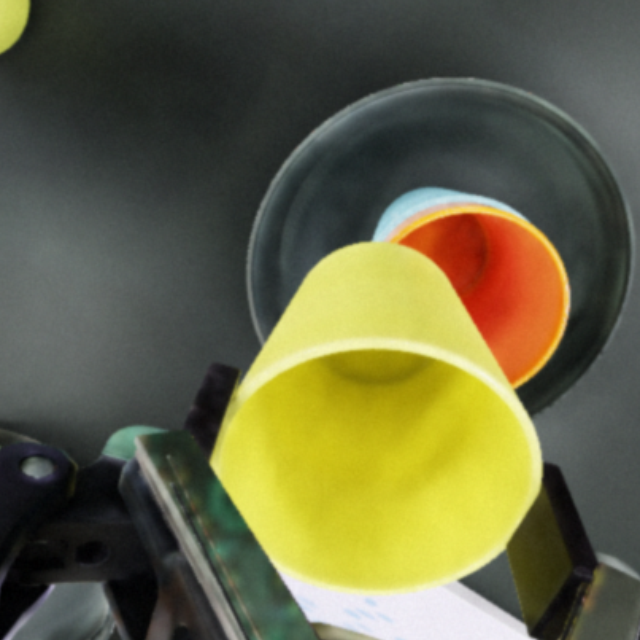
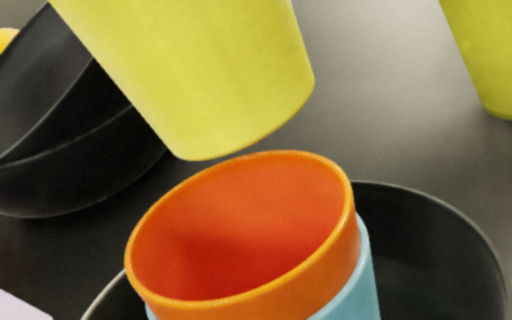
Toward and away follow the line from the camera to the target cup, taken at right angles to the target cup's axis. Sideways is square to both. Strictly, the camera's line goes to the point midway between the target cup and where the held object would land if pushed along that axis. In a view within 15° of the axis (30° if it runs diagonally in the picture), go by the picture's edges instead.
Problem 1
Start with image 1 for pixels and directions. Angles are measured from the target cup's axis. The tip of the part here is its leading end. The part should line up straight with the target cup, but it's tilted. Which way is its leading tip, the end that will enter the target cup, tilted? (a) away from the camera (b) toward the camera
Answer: b

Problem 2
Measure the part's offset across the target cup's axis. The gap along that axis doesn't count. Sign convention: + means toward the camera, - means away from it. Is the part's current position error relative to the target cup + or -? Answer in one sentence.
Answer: The error is +.

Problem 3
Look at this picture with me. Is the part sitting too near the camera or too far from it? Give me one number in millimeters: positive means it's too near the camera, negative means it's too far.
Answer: +17.6 mm

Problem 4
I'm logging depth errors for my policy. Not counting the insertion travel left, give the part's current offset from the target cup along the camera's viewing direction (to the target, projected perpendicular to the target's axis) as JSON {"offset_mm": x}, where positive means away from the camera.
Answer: {"offset_mm": -17.6}

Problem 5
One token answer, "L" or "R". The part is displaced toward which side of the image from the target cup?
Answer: L

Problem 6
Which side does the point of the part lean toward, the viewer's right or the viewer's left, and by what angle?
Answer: The viewer's right, 6°
